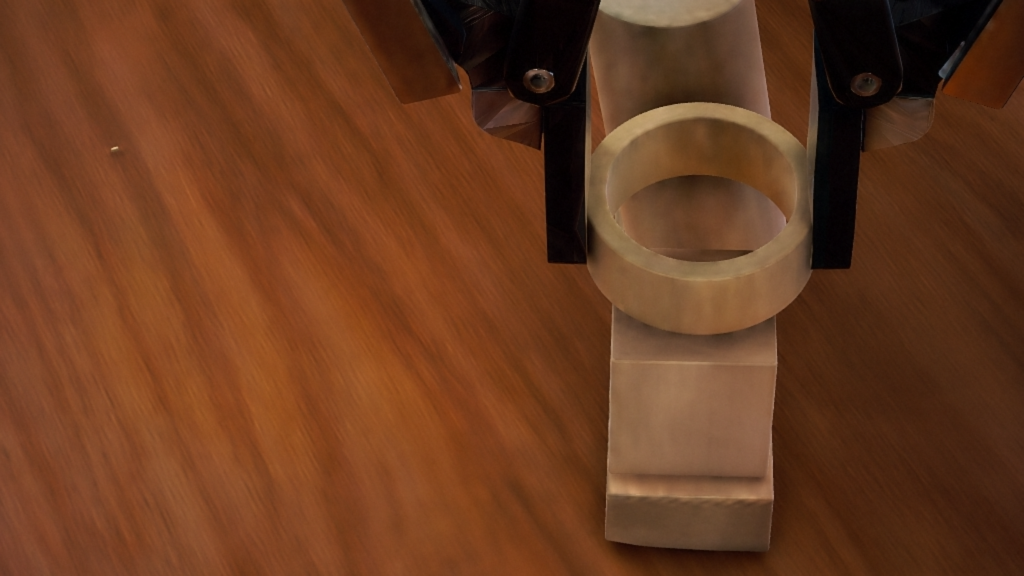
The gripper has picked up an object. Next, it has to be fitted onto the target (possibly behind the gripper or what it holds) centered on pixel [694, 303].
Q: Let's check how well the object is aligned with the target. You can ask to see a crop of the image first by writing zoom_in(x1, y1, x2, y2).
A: zoom_in(510, 110, 830, 430)
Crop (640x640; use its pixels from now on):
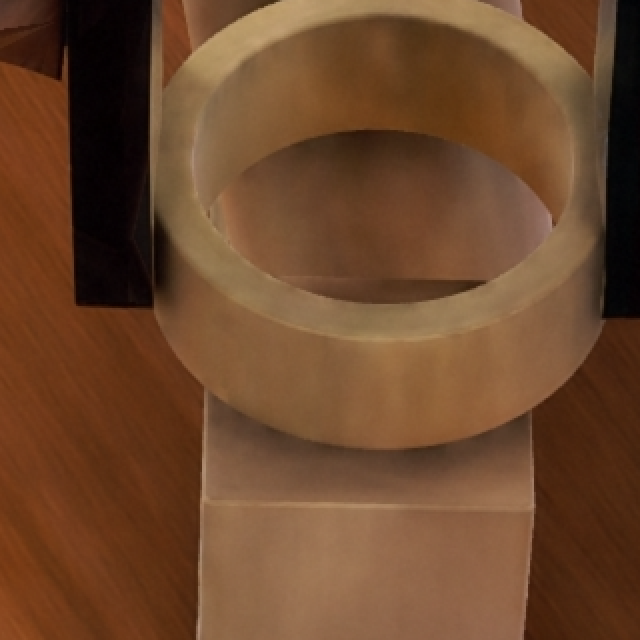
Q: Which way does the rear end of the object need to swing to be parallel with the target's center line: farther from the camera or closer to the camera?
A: farther
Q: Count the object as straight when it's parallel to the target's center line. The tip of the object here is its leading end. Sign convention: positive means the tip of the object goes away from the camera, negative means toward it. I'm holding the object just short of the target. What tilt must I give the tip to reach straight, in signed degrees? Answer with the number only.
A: -7
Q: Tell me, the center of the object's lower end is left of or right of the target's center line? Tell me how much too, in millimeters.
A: right, 0.4 mm
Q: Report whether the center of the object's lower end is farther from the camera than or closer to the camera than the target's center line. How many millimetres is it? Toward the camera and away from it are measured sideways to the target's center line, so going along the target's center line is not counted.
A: farther, 8.8 mm
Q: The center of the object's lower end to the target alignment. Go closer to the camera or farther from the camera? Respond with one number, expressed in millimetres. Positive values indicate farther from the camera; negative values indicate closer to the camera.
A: -8.8
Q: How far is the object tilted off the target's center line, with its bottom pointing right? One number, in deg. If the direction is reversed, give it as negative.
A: +1
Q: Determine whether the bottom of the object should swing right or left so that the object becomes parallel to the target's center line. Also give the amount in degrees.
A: left, 1°
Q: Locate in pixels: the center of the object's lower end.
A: [379, 272]
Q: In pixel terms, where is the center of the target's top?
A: [368, 386]
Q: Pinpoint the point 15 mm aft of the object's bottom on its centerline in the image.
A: [382, 157]
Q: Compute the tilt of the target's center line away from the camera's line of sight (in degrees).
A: 46°
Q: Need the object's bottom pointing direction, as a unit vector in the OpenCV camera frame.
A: [0.03, 0.64, 0.77]
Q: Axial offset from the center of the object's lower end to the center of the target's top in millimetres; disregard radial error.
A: 5.3 mm
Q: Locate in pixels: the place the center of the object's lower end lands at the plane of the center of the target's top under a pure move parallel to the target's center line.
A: [377, 317]
